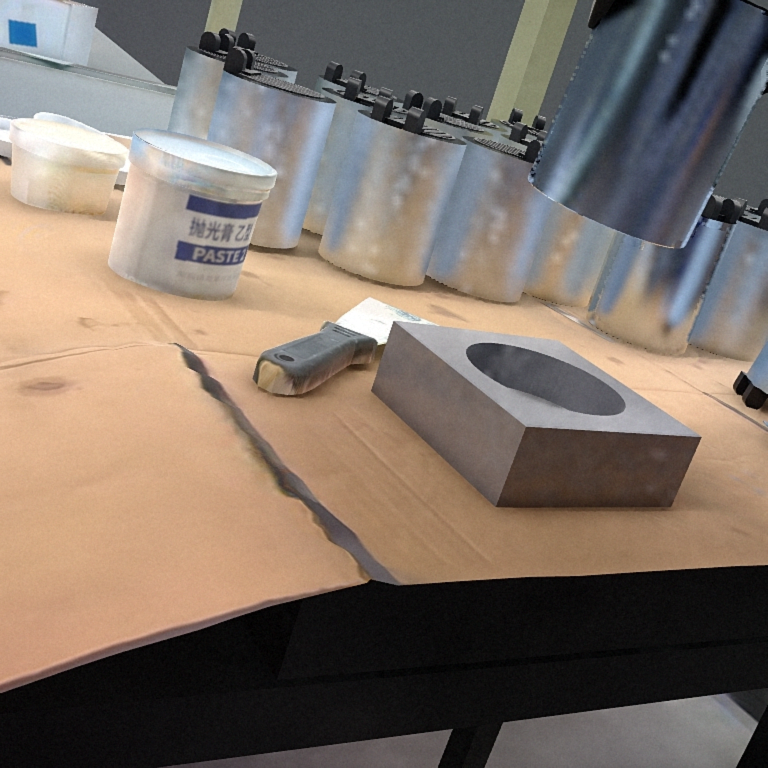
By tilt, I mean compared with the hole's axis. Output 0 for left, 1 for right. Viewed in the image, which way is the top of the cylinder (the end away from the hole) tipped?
1
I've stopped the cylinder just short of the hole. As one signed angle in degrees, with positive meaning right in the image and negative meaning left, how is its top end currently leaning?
4°
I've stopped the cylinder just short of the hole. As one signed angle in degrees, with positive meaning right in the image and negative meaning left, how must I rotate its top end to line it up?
-4°
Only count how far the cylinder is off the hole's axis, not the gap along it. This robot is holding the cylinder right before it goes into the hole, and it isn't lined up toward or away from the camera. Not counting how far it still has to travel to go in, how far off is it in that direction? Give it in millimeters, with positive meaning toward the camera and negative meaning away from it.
-15 mm
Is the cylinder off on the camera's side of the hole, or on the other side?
the other side
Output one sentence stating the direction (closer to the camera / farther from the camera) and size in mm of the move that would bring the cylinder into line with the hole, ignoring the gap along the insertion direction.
Move it 15 mm closer to the camera.
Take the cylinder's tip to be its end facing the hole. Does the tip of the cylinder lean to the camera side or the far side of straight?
It leans to the far side, by 2°.
